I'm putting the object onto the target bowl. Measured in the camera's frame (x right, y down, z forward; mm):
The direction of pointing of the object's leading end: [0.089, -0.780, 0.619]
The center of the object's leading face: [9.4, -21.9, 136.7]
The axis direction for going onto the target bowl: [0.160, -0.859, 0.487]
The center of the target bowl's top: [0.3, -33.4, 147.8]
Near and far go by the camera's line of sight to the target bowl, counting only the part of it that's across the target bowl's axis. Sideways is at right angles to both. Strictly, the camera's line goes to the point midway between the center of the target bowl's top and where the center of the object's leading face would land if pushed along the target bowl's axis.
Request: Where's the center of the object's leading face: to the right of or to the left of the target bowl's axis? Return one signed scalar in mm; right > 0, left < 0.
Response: 11.0

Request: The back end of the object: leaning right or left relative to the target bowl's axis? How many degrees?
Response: 3° right

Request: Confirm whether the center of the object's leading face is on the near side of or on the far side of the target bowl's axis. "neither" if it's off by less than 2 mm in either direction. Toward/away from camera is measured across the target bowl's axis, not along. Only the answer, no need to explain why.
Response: near side

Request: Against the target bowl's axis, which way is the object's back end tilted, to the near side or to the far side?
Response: near side
